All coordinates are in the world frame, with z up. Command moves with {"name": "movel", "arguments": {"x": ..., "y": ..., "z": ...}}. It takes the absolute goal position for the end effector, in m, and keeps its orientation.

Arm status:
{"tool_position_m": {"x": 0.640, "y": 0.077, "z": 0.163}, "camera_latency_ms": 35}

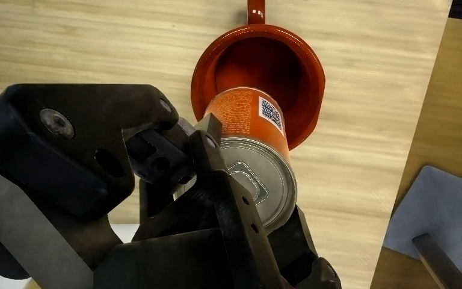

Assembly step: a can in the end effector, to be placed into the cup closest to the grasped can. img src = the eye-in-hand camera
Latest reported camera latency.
35 ms

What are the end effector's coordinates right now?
{"x": 0.640, "y": 0.077, "z": 0.163}
